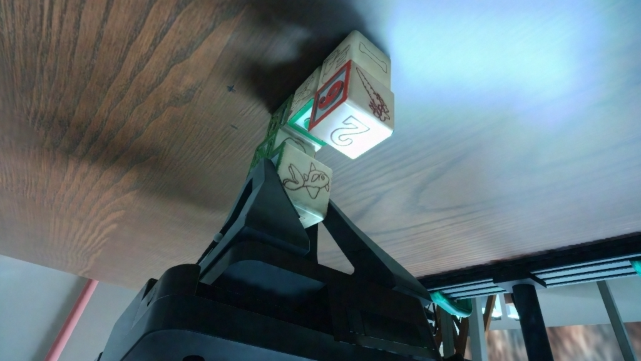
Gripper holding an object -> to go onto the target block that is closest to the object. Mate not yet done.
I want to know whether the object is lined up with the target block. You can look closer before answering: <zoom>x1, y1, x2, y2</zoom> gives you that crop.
<zoom>190, 30, 370, 210</zoom>
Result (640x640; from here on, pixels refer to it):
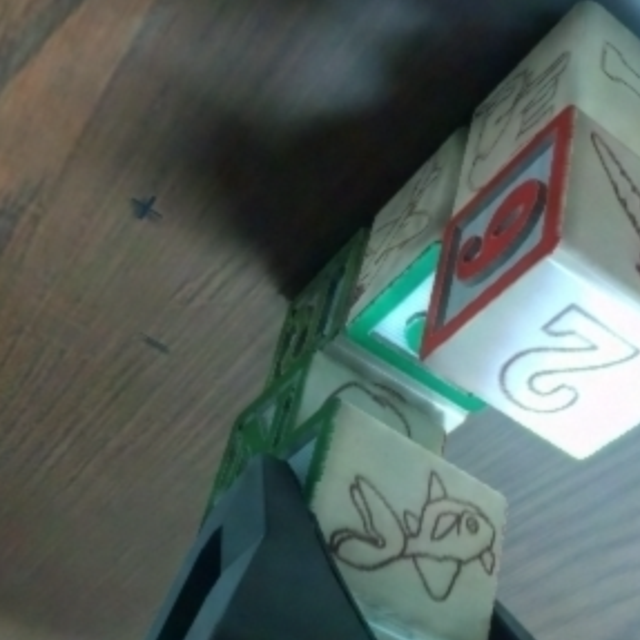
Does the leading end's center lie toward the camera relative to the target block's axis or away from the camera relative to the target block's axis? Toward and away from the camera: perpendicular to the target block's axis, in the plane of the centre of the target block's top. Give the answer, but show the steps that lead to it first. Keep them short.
Leading end at (369, 485), target block at (458, 335)
Gap along the axis ≈ 37.8 mm
Pushed straight on, it lands at (409, 307)
Its miss has a component of 16.7 px toward the camera
Scale that way ≈ 4.21 px/mm
Offset = 16.7 / 4.21 = 4.0 mm
So: Toward
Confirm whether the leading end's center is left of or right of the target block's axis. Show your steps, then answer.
Leading end at (369, 485), target block at (458, 335)
Gap along the axis ≈ 37.8 mm
Pushed straight on, it lands at (409, 307)
Its miss has a component of 53.5 px left
Scale that way ≈ 5.92 px/mm
Offset = 53.5 / 5.92 = 9.0 mm
So: Left
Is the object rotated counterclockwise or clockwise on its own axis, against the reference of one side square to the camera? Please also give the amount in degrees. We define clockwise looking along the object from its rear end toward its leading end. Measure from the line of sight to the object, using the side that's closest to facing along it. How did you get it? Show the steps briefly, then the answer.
Across its leading end, its midline runs from (283, 437) to (448, 530)
Square to the camera, that would run from (270, 462) to (467, 508)
So it's rolled about 27° clockwise
So: 27 degrees clockwise
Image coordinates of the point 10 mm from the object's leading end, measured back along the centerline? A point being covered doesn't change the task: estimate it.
(356, 540)
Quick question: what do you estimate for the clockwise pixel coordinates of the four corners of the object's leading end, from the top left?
(234, 479), (339, 389), (510, 492), (394, 564)
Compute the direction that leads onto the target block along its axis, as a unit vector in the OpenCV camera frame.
[0.13, -0.82, 0.56]
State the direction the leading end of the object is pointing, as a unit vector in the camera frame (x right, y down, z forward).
[0.14, -0.82, 0.56]
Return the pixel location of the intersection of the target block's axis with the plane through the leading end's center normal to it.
(425, 513)
